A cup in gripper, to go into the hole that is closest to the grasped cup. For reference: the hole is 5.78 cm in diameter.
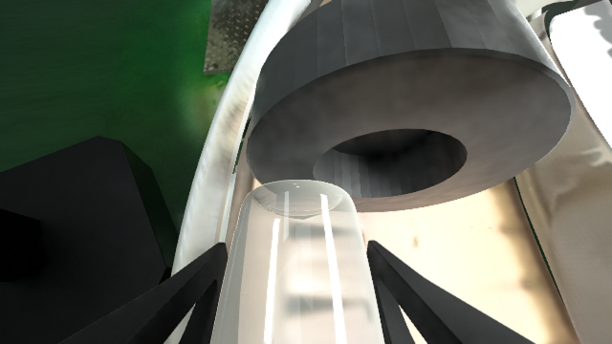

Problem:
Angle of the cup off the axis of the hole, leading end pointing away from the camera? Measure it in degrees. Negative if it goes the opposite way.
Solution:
-1

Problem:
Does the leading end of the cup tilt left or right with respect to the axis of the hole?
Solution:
left

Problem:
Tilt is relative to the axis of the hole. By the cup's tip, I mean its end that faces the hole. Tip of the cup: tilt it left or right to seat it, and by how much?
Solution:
Right by 2°

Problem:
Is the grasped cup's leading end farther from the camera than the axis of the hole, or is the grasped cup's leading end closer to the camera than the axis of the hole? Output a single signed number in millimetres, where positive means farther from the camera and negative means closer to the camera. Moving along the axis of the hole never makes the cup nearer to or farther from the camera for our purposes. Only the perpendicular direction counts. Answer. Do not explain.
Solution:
11.4

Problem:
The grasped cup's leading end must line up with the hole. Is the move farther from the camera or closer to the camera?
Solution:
closer
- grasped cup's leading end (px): [298, 198]
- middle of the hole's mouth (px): [384, 172]
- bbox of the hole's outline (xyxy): [312, 128, 467, 197]
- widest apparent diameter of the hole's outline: 156 px
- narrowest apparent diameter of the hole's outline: 66 px
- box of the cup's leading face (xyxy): [247, 177, 349, 212]
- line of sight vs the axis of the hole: 64°
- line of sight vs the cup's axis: 70°
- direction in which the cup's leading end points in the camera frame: [-0.01, -0.90, 0.44]
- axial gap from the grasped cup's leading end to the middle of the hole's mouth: 5.8 mm
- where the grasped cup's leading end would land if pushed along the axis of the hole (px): [298, 186]
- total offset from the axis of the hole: 38.8 mm
